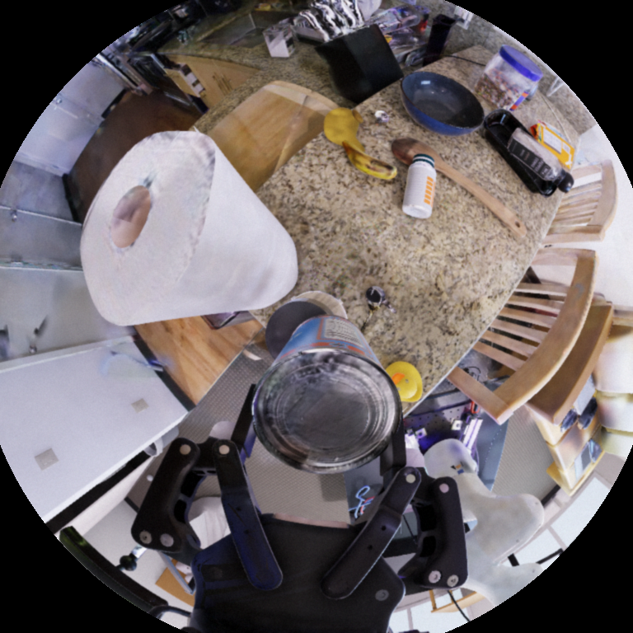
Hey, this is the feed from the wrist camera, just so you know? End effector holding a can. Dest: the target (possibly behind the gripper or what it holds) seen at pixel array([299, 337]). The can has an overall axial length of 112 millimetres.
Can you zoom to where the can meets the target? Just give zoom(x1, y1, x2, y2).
zoom(270, 230, 470, 430)
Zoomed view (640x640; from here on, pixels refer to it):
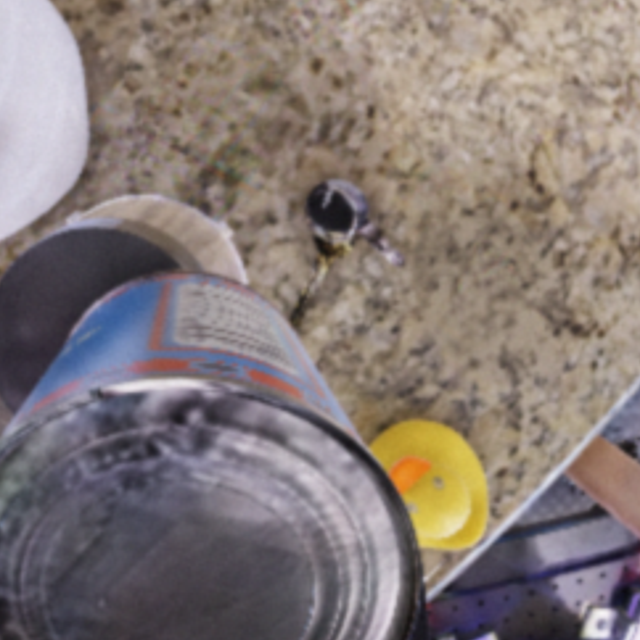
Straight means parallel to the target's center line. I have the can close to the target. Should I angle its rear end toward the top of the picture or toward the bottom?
Top
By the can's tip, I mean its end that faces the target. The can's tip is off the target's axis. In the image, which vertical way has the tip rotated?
Up
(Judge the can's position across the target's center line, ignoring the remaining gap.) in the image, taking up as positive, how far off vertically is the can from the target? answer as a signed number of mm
-13.1 mm
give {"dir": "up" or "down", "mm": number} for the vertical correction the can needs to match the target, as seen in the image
{"dir": "up", "mm": 13.1}
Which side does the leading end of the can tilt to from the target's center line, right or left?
left
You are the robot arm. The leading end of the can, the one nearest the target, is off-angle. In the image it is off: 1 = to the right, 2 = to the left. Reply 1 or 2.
2
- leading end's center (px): (184, 397)
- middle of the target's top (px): (93, 344)
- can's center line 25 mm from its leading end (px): (183, 426)
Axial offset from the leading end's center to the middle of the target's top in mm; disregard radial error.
Can't tell exactly from nearly end-on: probably 5 to 29 mm. A look from the side would help.
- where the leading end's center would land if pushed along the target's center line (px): (186, 387)
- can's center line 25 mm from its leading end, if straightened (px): (178, 420)
